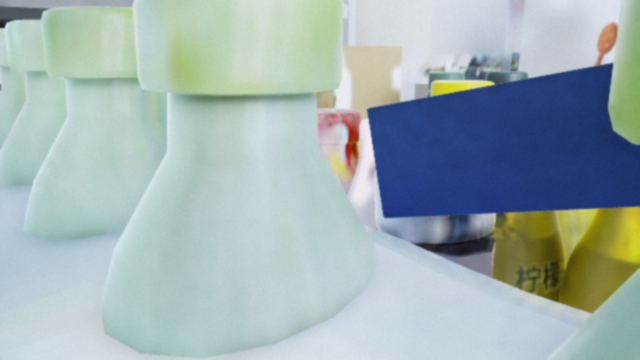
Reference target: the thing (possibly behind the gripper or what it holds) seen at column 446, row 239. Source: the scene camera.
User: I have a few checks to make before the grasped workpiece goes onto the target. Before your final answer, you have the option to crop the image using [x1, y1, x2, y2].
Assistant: [350, 120, 550, 320]
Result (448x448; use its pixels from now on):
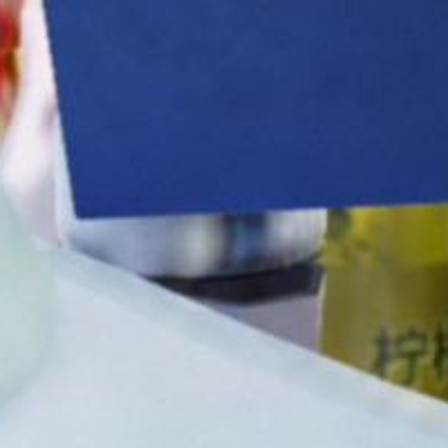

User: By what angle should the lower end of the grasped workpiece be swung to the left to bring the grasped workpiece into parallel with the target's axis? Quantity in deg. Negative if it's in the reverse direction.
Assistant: 4

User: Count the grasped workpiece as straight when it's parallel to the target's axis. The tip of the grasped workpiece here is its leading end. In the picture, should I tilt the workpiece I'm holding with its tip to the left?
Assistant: Yes

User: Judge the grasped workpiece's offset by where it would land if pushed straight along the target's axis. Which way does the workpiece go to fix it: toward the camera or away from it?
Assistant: Toward the camera, 2 mm.

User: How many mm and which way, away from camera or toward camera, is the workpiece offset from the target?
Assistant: 2 mm away from the camera.

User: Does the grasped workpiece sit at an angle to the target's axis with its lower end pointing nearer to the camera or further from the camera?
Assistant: nearer

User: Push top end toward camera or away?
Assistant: toward

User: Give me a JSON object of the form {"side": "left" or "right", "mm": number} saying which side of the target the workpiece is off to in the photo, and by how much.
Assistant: {"side": "left", "mm": 3}

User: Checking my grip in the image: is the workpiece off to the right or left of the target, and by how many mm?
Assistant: Left, 3 mm

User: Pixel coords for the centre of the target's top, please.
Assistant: [215, 266]

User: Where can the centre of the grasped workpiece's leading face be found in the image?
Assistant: [189, 242]

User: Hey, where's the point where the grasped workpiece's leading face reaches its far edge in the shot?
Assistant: [192, 210]

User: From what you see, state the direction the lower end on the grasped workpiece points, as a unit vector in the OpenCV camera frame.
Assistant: [0.06, 0.98, 0.17]

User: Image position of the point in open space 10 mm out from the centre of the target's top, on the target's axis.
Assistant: [220, 187]

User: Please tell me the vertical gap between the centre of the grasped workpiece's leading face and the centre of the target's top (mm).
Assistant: 2

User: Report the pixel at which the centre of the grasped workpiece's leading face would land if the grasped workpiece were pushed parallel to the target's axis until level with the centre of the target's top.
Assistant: [188, 260]

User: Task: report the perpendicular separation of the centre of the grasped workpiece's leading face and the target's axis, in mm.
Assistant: 4

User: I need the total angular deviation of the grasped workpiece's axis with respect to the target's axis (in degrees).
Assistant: 5
